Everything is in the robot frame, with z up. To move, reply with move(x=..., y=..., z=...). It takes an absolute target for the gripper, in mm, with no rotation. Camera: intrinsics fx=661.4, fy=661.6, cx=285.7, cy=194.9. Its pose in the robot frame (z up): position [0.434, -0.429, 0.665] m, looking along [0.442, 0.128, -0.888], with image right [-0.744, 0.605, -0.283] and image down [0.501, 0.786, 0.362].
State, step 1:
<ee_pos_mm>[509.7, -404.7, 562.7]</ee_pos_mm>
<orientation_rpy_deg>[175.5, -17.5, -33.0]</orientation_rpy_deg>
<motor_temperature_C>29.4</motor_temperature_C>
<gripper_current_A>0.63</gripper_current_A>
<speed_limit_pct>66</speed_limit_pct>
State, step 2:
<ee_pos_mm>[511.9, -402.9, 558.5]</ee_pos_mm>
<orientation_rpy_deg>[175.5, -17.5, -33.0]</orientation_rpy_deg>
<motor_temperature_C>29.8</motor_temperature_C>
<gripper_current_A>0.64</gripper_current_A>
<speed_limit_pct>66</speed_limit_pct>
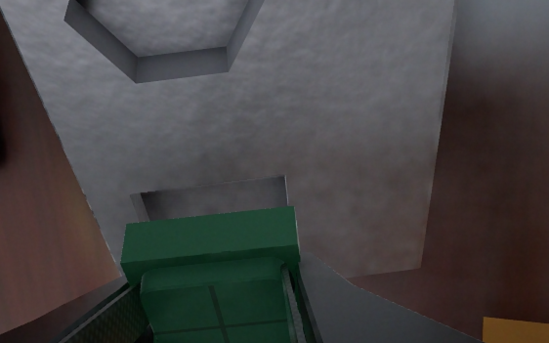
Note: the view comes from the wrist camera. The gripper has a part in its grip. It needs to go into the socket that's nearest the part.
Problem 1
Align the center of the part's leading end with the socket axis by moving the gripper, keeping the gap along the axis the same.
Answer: move(x=526.1, y=-391.4, z=550.6)
